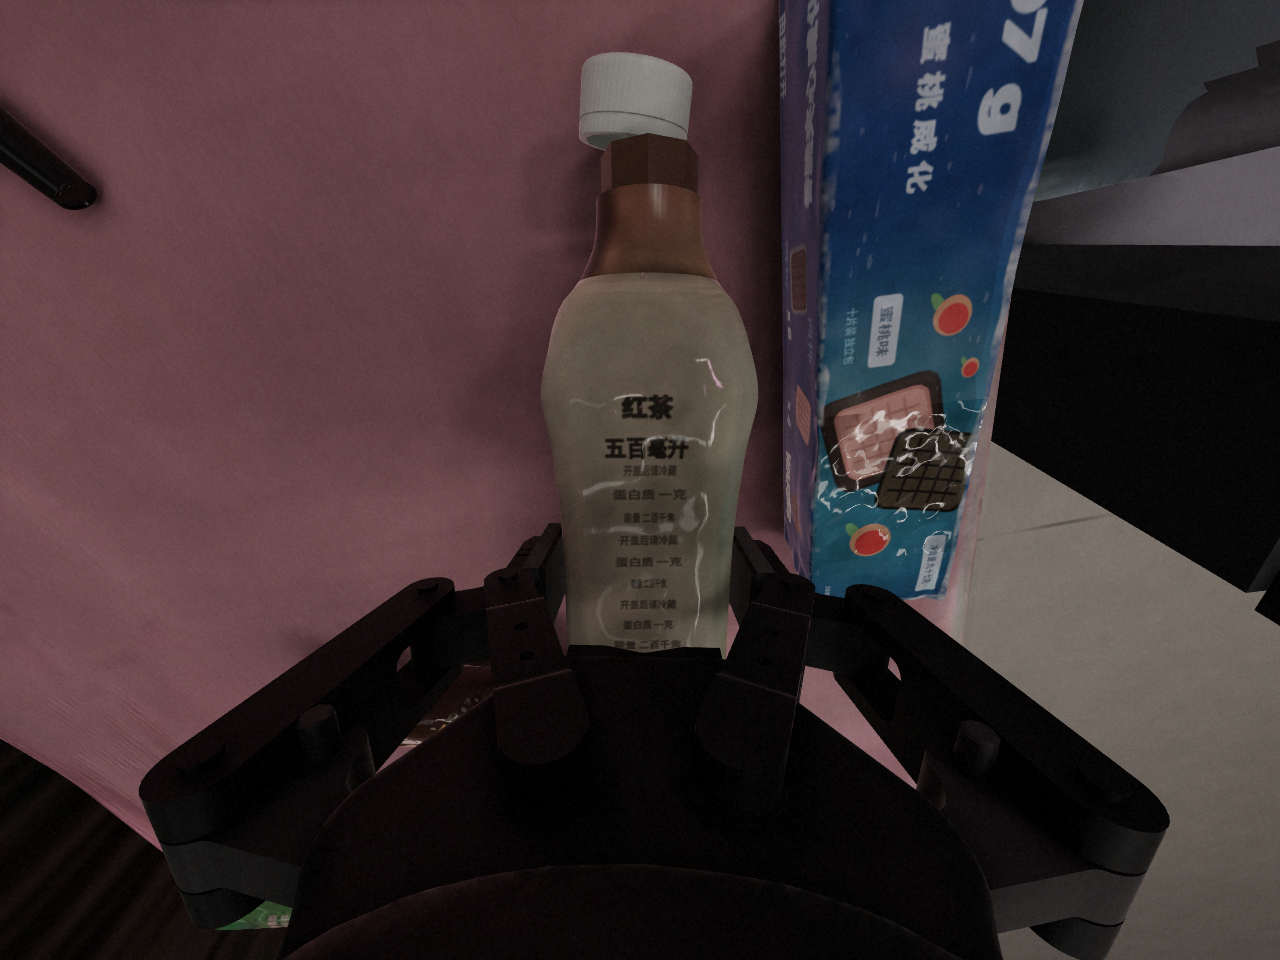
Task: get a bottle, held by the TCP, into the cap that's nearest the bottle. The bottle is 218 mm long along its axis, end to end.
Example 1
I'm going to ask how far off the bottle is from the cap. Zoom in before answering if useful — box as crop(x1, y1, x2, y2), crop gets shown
crop(400, 70, 920, 590)
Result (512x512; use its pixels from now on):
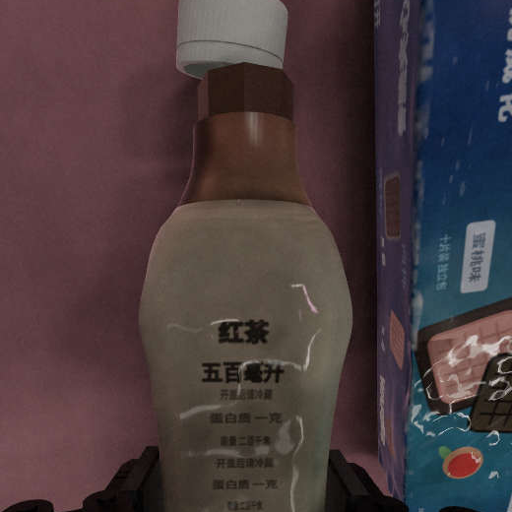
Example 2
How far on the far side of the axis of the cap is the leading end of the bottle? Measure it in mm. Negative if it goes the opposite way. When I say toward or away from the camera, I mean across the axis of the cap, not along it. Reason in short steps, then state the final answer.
Leading end at (245, 85), cap at (228, 75)
Gap along the axis ≈ 4.5 mm
Pushed straight in, it lands at (247, 64)
Its miss has a component of 13.3 px to the near side
Scale that way ≈ 0.78 px/mm
Offset = 13.3 / 0.78 = 17.1 mm
So: -17.1
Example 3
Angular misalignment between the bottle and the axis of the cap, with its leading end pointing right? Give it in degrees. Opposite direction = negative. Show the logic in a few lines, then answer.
Leading end at (245, 85)
50 mm back along its center line: (243, 280)
If it were straight, that would be at (227, 276)
The difference has a component of 15.2 px right
At about 3.2 px/mm, that's 15.2 / 3.2 = 4.7 mm
Its tail end leans asin(4.7 / 50) = 5° that way, so its leading end points left
So: -5
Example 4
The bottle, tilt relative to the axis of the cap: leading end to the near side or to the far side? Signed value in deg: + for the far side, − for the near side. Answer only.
12
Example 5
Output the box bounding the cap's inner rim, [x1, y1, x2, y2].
[182, 63, 274, 85]
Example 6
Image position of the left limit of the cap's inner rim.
(182, 68)
